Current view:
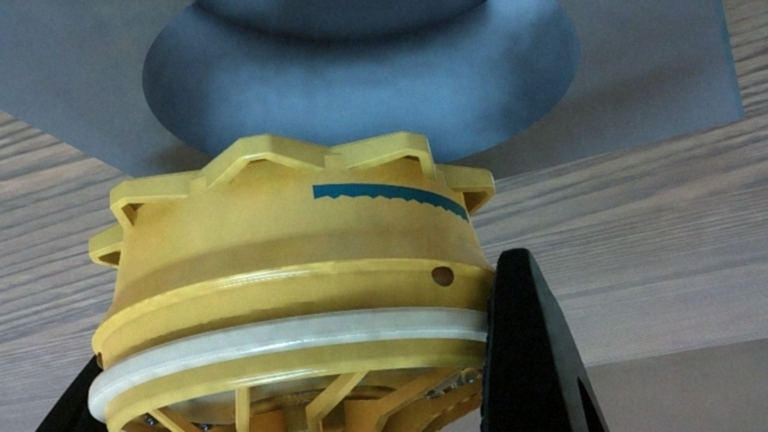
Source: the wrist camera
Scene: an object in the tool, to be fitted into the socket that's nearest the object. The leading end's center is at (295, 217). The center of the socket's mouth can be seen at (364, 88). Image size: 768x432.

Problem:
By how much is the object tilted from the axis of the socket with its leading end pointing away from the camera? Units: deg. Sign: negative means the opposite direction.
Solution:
-1
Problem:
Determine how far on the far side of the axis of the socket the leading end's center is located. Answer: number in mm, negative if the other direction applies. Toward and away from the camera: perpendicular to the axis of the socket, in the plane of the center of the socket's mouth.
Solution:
10.2
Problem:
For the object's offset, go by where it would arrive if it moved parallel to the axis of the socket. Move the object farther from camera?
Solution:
No
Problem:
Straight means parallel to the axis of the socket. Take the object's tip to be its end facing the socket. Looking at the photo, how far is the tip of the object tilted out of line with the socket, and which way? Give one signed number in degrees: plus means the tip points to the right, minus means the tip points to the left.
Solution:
-4°
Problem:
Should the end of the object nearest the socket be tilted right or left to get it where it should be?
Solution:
right
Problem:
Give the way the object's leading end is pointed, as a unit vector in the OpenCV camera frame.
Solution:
[-0.15, -0.93, 0.35]
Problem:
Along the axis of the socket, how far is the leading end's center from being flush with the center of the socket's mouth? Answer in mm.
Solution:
12.3 mm
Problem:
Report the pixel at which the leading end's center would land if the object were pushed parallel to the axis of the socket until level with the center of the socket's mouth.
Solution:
(290, 131)
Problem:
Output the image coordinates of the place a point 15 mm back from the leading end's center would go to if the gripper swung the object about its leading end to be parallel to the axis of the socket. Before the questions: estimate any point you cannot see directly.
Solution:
(301, 331)
